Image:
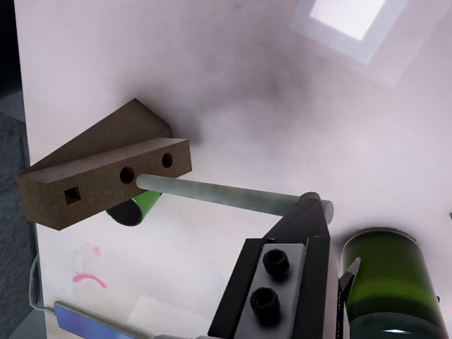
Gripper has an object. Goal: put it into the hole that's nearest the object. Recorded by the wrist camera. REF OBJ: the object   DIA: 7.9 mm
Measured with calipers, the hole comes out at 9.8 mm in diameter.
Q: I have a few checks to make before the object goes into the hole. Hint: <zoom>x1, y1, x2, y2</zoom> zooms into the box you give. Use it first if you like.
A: <zoom>90, 140, 190, 240</zoom>
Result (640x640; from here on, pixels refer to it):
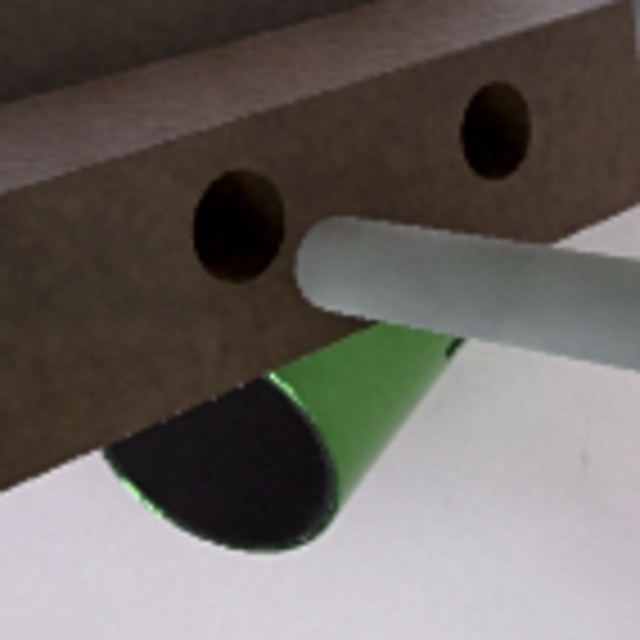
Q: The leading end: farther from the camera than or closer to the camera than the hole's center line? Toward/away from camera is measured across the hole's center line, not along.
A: farther
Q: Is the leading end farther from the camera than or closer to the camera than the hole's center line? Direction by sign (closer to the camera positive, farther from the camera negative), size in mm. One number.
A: -4.0
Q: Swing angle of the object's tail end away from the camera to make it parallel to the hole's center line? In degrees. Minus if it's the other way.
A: 8
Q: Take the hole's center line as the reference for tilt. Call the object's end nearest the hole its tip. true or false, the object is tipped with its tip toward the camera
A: false
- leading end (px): (333, 262)
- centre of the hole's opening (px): (240, 226)
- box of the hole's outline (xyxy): [191, 168, 285, 283]
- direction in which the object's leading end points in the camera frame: [-0.76, -0.07, 0.65]
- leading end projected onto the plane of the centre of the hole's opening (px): (273, 253)
